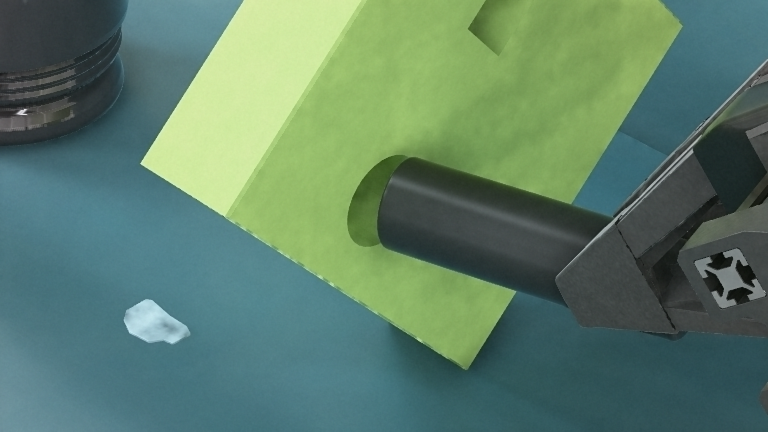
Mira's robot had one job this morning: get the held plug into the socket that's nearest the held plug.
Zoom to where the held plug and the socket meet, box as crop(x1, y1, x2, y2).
crop(340, 110, 640, 410)
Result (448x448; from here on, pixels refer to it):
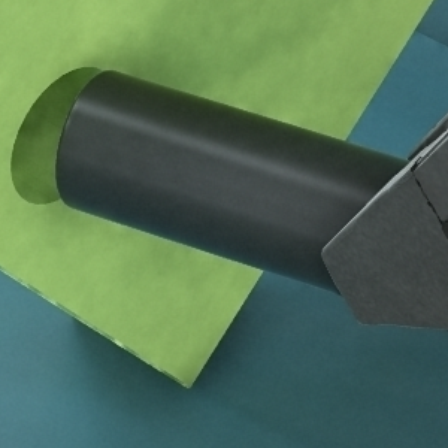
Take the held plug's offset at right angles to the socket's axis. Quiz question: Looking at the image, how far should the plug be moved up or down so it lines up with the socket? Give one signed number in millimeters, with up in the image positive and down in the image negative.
-1.6 mm
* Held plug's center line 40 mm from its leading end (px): (324, 212)
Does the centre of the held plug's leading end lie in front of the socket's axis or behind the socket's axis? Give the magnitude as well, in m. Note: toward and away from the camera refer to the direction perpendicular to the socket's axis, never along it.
In front, 0.0019 m
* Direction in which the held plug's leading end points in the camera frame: [-0.87, -0.28, 0.41]
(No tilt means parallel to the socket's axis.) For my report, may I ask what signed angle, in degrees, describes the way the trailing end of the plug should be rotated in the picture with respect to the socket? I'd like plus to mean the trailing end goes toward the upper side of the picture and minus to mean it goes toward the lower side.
-12°
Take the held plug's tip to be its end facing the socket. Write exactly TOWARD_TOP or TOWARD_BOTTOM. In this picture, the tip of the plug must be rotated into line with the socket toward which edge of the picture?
TOWARD_TOP
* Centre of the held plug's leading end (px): (88, 137)
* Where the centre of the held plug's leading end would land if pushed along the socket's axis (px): (64, 123)
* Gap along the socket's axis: 0.0053 m
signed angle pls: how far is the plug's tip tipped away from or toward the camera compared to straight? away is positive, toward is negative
-10°
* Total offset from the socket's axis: 0.0025 m
